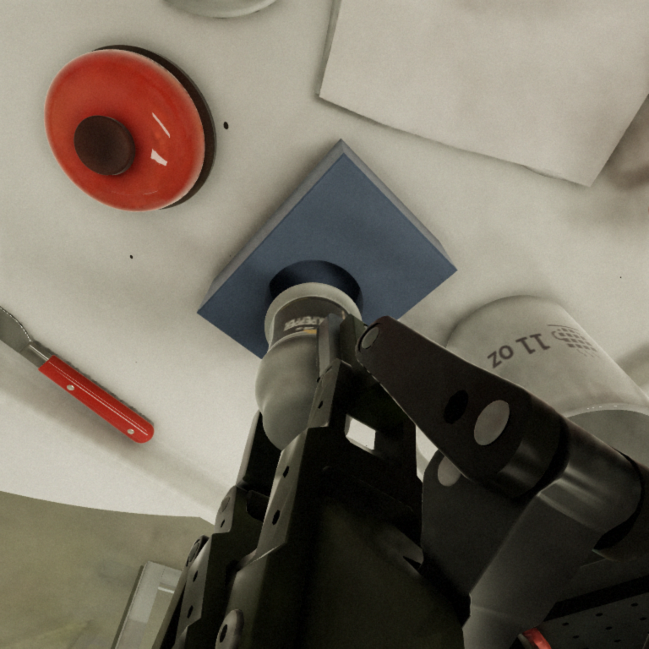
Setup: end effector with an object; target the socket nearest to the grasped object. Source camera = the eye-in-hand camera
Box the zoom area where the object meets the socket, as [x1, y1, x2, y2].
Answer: [150, 260, 470, 580]
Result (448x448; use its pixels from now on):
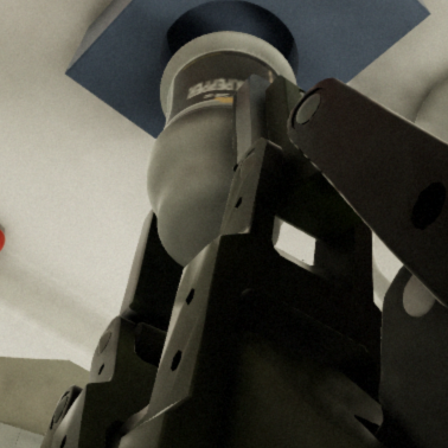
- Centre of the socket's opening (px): [229, 64]
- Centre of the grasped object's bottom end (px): [228, 94]
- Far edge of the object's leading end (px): [226, 151]
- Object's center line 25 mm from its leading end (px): [226, 133]
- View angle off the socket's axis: 29.3 degrees
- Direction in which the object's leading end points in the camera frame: [0.01, -0.45, 0.89]
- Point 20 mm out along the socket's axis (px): [227, 93]
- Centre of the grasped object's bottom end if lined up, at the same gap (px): [227, 93]
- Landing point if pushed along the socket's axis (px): [230, 64]

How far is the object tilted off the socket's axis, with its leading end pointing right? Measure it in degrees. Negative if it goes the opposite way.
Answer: 0.7

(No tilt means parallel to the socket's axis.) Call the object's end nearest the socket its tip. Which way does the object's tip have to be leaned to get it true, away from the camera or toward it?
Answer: Toward

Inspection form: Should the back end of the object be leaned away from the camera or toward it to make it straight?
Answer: The back end should be leaned 5.0° away from the camera.

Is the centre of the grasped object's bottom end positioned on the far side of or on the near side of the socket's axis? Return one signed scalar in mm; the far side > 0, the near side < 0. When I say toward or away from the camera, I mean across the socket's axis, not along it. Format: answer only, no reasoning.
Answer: 0.1
